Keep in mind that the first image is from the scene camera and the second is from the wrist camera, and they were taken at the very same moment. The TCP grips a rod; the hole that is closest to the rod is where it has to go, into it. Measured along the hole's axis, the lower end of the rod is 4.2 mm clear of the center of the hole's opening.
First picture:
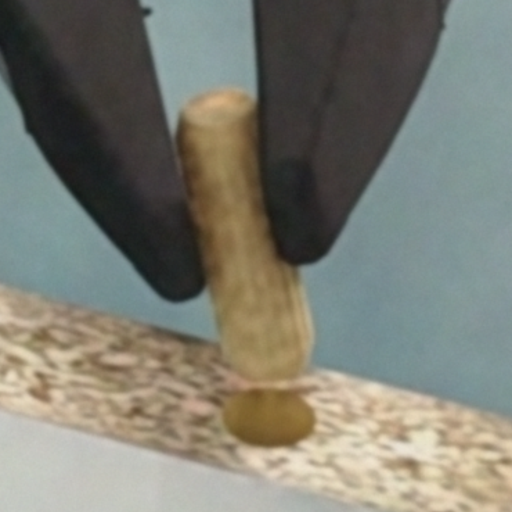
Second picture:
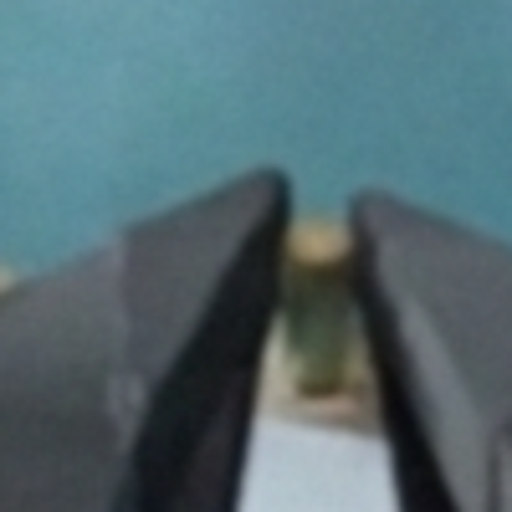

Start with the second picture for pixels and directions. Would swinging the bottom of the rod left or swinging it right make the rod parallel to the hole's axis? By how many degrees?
Right, 11 deg
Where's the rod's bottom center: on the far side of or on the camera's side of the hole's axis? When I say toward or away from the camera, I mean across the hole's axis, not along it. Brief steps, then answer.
The second picture: bottom at (315, 363), hole at (324, 374)
The first picture: bottom at (272, 366), hole at (269, 418)
Let g be the gap along the axis, d the offset away from the second picture's camera, and s the offset to the right in the second picture
s ≈ -0.6 mm
In the second picture it looks 1.6 mm out along the axis: 0.67 g + 0.74 d = 1.6
In the first picture it looks 4.4 mm out along the axis: 0.75 g - 0.61 d - 0.24 s = 4.4
Solving: g = 4.3 mm, d = -1.7 mm
=> Camera's side
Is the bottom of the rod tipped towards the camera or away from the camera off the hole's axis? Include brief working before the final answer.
If it were straight, the rod would be seen about 43° from end-on
It's seen about 30° from end-on
Its rear end leans 43 - 30 = 13° towards the camera, so its bottom points away from the camera
=> Away
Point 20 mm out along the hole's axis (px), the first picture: (286, 232)
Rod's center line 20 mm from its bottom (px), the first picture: (226, 157)
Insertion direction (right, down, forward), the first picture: [-0.03, 0.75, 0.66]
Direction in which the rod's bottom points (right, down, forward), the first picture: [0.22, 0.84, 0.50]
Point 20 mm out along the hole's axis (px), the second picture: (282, 255)
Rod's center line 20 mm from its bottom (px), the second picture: (319, 263)
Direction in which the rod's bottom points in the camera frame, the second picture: [0.03, 0.63, 0.78]
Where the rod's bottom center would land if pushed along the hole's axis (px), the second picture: (323, 386)
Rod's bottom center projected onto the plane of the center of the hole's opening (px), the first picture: (269, 404)
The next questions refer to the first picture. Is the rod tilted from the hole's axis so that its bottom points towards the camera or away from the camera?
Towards
